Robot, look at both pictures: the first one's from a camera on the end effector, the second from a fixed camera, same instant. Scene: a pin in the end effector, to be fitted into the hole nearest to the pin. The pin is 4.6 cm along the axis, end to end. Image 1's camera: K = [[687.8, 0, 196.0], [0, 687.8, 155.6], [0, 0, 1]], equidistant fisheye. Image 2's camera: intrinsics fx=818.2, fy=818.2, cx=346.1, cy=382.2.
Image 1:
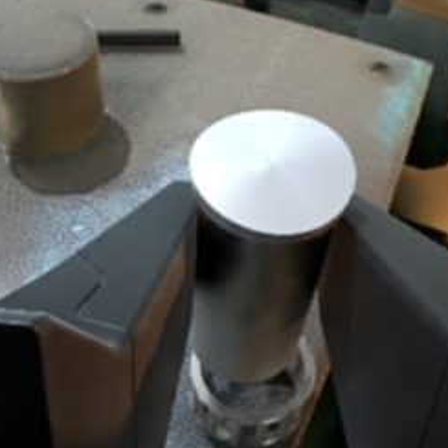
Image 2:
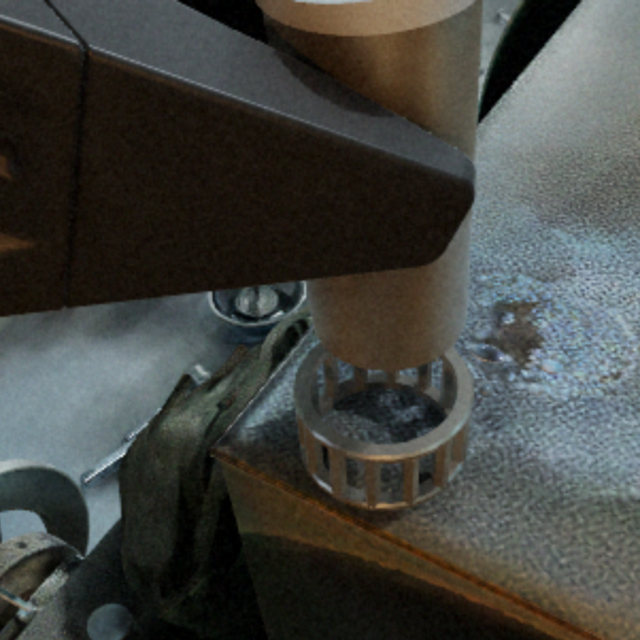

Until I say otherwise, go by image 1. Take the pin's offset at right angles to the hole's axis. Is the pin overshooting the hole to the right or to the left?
left

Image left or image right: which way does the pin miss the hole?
Image left

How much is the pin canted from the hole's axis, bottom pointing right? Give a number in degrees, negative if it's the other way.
-1

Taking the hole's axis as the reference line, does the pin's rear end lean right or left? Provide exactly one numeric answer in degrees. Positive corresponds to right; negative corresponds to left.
1

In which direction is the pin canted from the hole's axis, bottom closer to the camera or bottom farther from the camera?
Farther

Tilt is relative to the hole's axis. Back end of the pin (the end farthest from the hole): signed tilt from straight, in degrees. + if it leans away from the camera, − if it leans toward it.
-2°
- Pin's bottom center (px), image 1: [243, 335]
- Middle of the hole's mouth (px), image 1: [252, 365]
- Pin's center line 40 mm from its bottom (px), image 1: [268, 193]
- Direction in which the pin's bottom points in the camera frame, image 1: [-0.03, 0.68, 0.73]
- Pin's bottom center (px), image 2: [389, 315]
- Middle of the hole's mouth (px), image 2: [383, 384]
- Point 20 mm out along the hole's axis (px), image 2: [383, 275]
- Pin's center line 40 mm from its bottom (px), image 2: [372, 8]
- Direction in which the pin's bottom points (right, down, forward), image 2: [0.08, 0.63, 0.77]
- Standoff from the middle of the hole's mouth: 10.9 mm
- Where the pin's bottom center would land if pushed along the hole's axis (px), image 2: [388, 370]
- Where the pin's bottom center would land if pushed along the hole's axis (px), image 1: [240, 363]

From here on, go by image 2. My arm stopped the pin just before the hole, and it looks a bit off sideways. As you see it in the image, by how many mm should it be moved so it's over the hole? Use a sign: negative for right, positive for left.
+0.7 mm

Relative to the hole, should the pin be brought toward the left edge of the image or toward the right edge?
It should be brought toward the left edge.
